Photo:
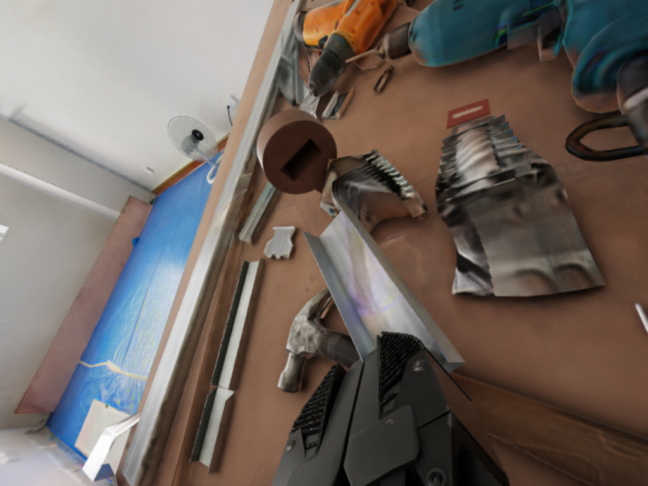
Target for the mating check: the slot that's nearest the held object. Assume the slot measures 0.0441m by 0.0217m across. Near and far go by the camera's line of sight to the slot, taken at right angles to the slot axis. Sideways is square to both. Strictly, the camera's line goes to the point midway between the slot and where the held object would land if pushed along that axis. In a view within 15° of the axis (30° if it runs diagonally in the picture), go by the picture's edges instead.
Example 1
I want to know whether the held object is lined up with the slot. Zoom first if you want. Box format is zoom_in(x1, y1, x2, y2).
zoom_in(140, 80, 480, 420)
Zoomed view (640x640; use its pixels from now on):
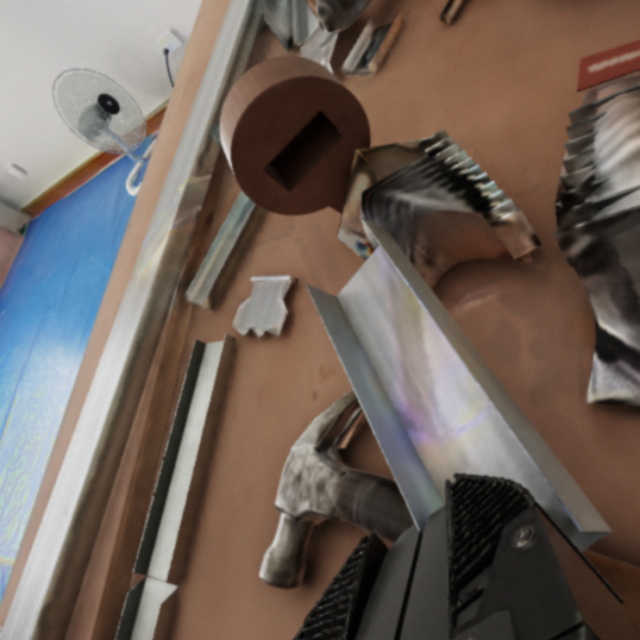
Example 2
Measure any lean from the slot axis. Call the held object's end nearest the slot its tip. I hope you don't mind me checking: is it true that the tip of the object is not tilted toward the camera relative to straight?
Yes
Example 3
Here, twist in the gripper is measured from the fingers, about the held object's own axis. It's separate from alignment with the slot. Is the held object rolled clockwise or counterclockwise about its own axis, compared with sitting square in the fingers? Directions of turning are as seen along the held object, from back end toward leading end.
counterclockwise
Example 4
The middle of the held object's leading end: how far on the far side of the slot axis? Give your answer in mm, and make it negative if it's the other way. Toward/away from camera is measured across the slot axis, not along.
19.8
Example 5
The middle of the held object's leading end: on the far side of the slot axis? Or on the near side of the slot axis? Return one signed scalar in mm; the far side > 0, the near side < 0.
19.8
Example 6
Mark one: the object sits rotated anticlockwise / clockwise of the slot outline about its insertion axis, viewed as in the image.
anticlockwise
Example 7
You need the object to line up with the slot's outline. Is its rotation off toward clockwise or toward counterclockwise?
It's off toward counterclockwise.
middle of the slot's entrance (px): x=304, y=153
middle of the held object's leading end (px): x=347, y=259
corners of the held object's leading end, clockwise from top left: x=360, y=215, x=390, y=233, x=336, y=297, x=305, y=284
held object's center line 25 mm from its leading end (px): x=366, y=291
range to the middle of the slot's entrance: 27.4 cm
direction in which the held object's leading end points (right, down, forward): [-0.34, -0.64, 0.69]
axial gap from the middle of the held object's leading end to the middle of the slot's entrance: 68.5 mm
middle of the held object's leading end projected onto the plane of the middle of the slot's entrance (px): x=305, y=188
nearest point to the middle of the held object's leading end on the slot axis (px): x=348, y=221
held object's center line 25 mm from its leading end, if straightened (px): x=367, y=292
